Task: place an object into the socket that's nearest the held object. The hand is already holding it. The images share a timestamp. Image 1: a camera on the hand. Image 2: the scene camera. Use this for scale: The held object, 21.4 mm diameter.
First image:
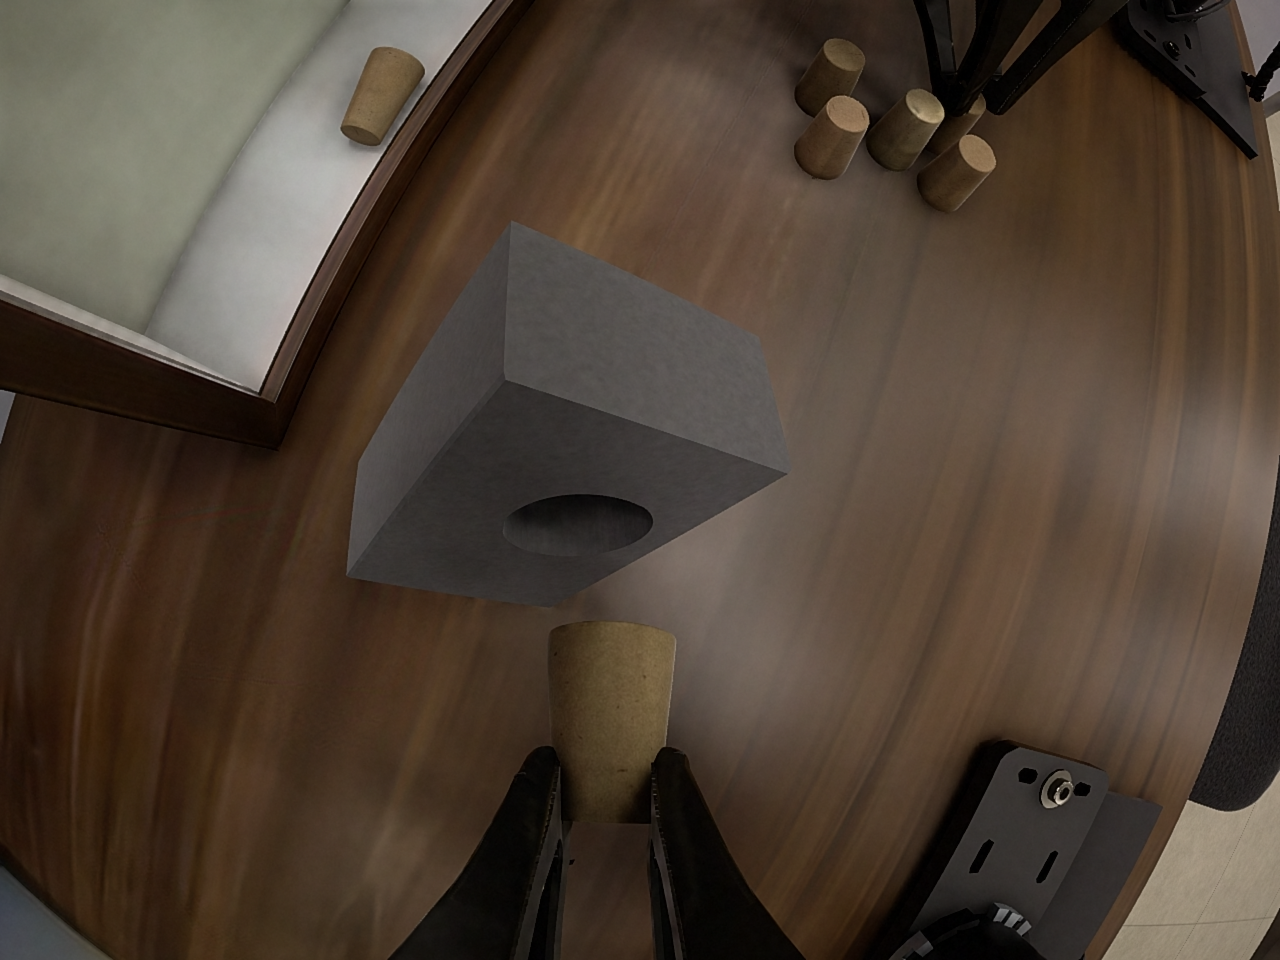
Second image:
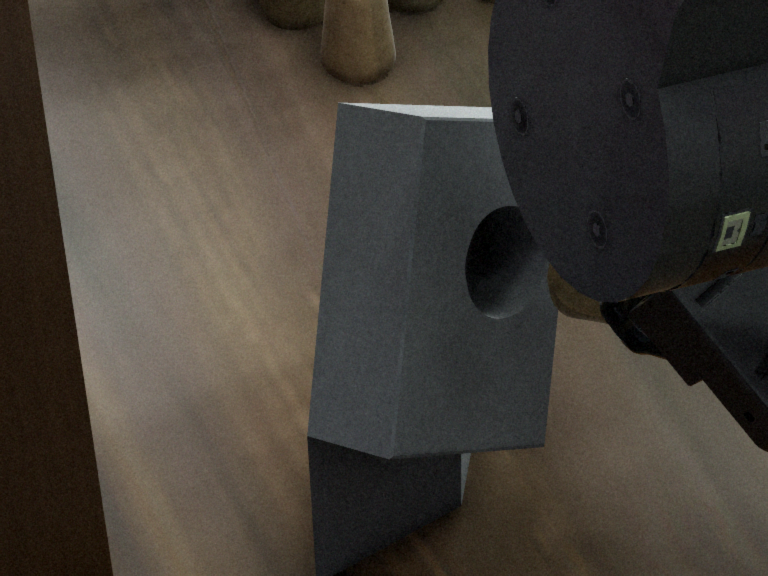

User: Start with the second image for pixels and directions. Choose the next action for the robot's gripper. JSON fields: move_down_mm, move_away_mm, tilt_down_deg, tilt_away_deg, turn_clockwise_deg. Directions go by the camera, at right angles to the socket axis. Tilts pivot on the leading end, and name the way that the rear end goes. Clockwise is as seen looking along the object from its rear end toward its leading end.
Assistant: {"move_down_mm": 1.4, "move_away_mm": -4.7, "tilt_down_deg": -3, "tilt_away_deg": 6, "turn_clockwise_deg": 0}
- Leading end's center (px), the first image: (611, 638)
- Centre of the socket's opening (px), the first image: (577, 528)
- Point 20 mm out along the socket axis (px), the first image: (584, 640)
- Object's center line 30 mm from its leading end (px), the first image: (605, 819)
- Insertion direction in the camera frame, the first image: [-0.10, -0.88, 0.46]
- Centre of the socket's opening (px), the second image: (506, 261)
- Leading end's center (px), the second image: (583, 271)
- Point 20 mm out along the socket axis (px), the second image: (569, 275)
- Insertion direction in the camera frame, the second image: [-0.68, -0.16, 0.71]
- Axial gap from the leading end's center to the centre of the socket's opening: 19.5 mm
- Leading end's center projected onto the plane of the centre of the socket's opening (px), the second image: (521, 258)
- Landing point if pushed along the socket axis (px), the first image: (602, 531)
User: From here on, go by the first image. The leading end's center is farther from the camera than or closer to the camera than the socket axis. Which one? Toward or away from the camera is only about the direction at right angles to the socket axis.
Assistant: Farther
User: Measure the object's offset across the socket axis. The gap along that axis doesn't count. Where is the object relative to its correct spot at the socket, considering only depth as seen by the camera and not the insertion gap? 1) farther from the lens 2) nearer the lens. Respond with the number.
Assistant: 1
